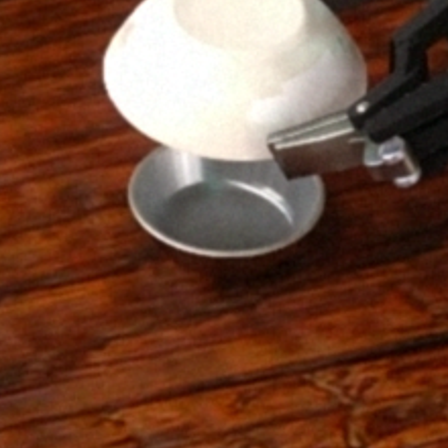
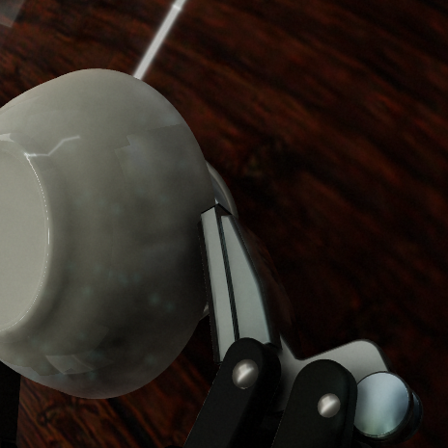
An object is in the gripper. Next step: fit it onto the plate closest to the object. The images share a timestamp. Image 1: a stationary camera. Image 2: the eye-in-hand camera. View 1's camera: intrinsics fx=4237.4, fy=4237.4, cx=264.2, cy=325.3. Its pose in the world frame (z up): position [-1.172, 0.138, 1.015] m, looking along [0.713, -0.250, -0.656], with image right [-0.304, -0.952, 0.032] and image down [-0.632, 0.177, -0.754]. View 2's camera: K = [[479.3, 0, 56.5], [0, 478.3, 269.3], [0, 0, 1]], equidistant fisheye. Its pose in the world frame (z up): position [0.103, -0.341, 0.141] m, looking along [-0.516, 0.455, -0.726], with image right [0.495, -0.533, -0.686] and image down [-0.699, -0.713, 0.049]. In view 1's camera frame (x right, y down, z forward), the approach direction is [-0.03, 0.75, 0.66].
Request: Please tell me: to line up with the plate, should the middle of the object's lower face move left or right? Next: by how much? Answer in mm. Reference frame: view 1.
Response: left, 1.7 mm
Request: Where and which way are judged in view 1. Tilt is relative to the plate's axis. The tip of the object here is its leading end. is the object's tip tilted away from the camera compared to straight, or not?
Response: yes
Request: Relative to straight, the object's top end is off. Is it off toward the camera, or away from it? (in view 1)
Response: toward
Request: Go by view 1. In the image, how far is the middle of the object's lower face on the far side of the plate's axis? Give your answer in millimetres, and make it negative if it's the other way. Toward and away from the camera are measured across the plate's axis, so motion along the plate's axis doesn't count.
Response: 5.2
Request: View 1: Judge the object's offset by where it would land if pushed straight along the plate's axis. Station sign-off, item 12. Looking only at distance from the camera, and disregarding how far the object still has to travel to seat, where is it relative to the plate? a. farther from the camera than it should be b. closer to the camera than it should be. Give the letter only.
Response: a
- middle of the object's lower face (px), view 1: (235, 74)
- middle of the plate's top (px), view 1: (226, 191)
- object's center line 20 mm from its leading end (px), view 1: (236, 34)
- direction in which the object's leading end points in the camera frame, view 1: [-0.03, 0.72, 0.69]
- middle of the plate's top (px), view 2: (150, 238)
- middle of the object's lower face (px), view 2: (72, 234)
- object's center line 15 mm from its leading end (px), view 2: (35, 235)
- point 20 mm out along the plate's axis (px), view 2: (121, 237)
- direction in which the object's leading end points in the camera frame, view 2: [0.72, -0.06, 0.69]
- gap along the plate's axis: 52.9 mm
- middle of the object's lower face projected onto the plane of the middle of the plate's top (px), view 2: (162, 235)
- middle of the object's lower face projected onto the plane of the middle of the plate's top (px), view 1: (231, 183)
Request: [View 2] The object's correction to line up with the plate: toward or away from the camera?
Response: Away
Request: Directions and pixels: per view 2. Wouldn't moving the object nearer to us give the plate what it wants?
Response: No
